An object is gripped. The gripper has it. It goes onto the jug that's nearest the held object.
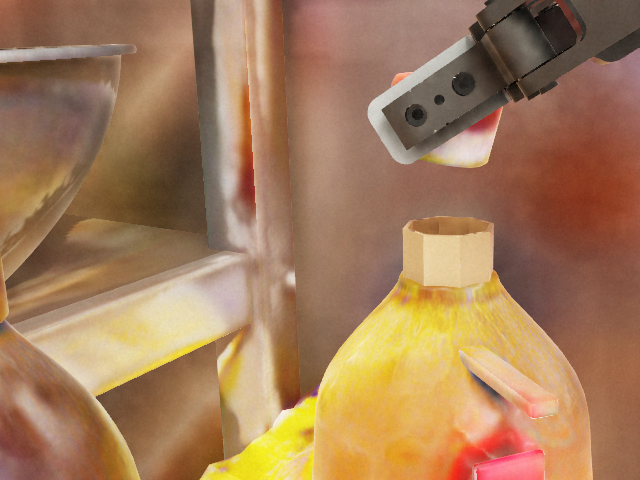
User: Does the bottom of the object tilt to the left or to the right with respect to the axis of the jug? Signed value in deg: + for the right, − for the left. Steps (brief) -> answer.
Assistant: Bottom at (432, 151)
10 mm back along its center line: (440, 121)
If it were straight, that would be at (432, 120)
The difference has a component of 7.9 px to the right
At about 3.15 px/mm, that's 7.9 / 3.15 = 2.5 mm
Its back end leans asin(2.5 / 10) = 14° that way, so its bottom points to the left
Final answer: -14

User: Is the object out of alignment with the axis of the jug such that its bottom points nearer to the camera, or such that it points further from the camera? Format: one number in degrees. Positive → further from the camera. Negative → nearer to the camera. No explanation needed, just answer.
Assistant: 4
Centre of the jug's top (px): (448, 225)
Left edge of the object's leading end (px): (378, 138)
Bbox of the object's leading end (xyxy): [379, 134, 486, 169]
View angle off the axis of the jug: 76 degrees
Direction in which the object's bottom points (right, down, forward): [-0.20, 0.92, 0.34]
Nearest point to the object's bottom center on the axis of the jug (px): (448, 151)
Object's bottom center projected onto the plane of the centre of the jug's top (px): (432, 224)
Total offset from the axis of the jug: 5.3 mm
